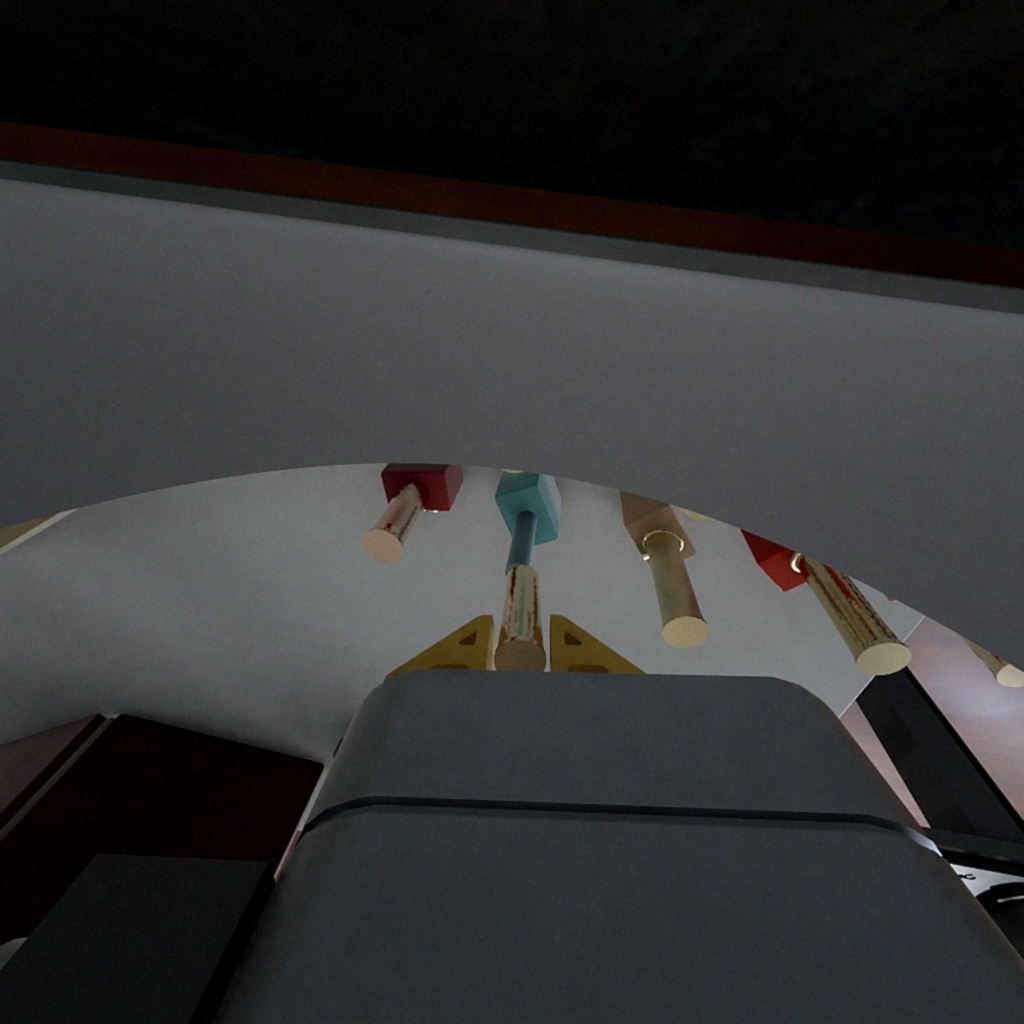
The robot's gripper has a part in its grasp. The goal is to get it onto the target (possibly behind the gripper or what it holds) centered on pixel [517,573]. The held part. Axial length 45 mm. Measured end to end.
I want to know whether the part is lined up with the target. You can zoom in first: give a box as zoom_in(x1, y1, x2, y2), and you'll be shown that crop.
zoom_in(460, 540, 600, 680)
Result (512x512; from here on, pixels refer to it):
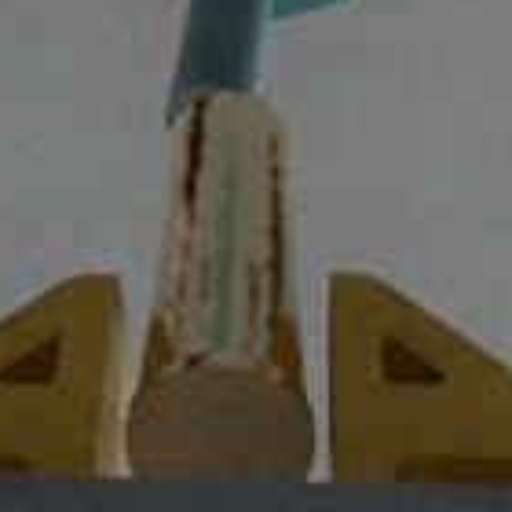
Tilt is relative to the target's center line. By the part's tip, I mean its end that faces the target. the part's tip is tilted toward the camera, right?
no
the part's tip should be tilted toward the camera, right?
yes
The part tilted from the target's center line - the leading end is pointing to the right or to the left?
left
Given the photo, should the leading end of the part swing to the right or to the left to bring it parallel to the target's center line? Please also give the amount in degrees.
right, 3°
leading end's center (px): [230, 147]
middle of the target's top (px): [208, 120]
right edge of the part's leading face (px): [292, 155]
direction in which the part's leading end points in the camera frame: [0.04, -0.37, 0.93]
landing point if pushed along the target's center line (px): [235, 120]
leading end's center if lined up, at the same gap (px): [204, 147]
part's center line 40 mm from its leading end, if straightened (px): [180, 471]
